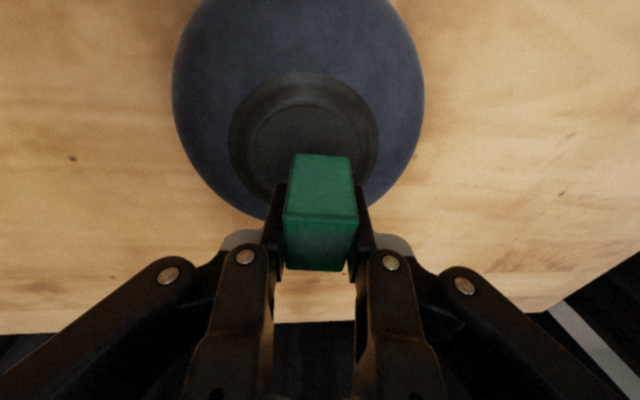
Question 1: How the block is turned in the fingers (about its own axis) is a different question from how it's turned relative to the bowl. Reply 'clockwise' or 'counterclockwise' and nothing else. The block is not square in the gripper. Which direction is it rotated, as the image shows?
clockwise
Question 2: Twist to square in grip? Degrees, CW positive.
-1.8°
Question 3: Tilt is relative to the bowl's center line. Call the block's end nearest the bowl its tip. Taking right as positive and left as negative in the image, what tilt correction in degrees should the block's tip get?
-5.4°
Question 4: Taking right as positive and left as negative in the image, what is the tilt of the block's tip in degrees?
5.4°
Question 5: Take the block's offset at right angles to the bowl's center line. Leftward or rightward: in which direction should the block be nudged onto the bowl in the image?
Leftward
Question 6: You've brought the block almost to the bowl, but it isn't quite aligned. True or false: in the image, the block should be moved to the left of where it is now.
True
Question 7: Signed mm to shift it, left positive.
5.1 mm
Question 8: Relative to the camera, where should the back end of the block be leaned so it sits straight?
Toward the camera
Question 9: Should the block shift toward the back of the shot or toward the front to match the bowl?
Toward the front
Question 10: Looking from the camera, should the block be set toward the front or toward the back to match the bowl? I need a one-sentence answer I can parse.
It should be set toward the front.
